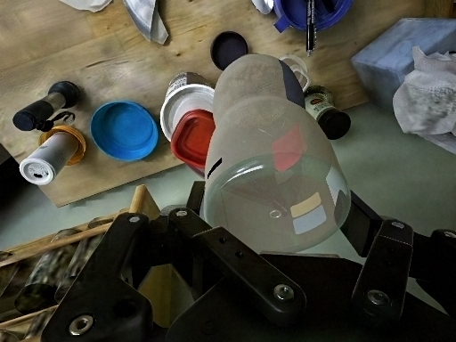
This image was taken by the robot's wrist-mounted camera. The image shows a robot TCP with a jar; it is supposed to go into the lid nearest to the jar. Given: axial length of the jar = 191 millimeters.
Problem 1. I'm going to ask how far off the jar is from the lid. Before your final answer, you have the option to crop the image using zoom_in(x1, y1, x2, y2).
zoom_in(160, 0, 400, 240)
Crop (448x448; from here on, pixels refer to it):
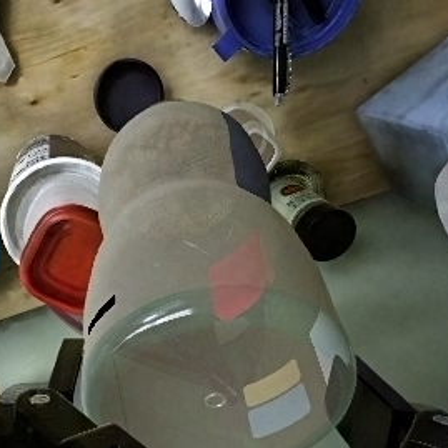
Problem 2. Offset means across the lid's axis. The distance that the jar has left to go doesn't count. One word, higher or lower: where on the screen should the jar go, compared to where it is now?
higher
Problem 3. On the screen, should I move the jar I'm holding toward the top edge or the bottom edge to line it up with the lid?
top
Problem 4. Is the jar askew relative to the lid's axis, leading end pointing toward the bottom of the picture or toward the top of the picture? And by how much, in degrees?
Up, 10.9 degrees
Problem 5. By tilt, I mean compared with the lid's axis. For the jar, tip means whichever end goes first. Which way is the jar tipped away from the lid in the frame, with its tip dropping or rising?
rising
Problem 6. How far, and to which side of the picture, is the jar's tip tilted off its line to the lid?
8.1° to the right
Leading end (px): (173, 150)
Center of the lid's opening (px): (129, 98)
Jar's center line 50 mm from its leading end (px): (179, 190)
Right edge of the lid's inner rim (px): (162, 97)
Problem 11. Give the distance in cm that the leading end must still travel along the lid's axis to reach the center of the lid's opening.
Can't tell exactly when looking along the axis: about 15.2 to 20.2 cm. A look from the side would settle it.
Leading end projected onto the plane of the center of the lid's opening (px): (127, 104)
